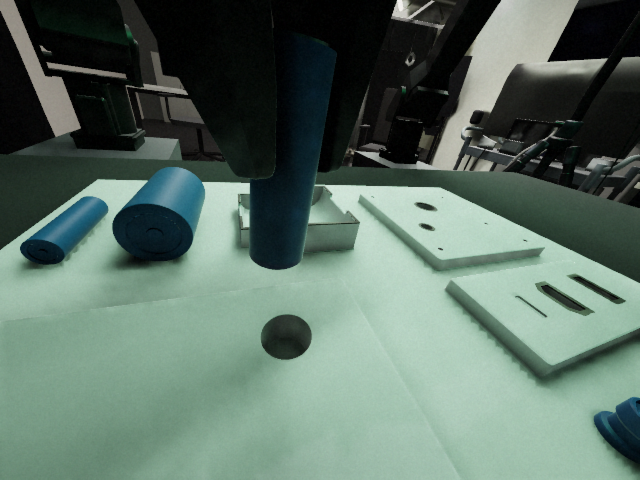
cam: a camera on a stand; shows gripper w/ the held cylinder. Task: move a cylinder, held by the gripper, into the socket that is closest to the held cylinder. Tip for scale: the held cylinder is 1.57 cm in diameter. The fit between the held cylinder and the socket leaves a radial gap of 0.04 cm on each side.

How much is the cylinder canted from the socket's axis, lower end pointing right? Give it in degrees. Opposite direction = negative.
-2
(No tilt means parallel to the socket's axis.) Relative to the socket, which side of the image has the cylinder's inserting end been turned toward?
Left
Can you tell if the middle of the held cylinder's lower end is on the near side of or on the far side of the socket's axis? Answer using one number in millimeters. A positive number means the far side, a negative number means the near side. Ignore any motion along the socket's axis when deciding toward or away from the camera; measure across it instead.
+8.1
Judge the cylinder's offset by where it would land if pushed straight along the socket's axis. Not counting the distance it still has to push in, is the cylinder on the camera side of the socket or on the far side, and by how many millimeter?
On the far side, 8.1 mm.
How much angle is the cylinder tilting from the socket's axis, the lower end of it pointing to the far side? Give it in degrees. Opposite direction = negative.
+1
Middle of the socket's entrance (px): (286, 334)
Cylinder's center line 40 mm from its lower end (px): (290, 98)
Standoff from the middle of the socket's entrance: 27.4 mm
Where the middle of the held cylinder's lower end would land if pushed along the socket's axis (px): (273, 314)
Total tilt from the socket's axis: 2°
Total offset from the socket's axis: 9.5 mm
